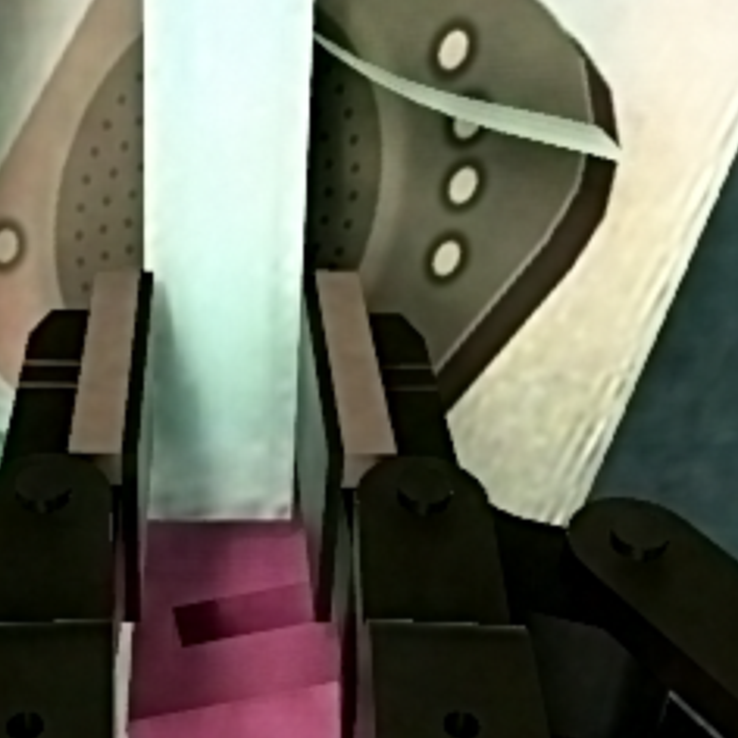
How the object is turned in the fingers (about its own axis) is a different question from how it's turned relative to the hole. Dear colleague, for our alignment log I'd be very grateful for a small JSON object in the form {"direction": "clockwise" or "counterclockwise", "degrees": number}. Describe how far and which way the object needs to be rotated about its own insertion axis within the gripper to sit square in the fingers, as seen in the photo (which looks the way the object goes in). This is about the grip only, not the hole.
{"direction": "counterclockwise", "degrees": 5}

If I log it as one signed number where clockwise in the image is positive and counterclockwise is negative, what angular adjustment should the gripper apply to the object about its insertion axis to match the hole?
-6°

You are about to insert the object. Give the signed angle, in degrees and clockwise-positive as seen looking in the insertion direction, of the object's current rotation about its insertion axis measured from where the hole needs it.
+6°

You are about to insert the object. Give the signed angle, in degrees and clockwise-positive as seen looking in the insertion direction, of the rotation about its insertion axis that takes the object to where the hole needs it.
-6°

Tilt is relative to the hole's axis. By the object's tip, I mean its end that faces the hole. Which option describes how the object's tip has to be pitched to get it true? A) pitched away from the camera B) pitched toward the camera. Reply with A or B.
B

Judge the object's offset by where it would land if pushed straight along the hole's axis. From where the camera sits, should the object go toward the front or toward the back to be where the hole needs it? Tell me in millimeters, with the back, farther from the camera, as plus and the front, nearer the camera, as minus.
-15.3 mm

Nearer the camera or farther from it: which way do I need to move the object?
Nearer the camera.

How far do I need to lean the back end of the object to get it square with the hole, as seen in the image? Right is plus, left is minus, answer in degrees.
-11°

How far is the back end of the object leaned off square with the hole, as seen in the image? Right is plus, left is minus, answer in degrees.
11°

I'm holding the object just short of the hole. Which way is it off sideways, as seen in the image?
Left.

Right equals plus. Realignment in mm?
1.5 mm

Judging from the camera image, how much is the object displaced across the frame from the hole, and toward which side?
1.5 mm toward the left
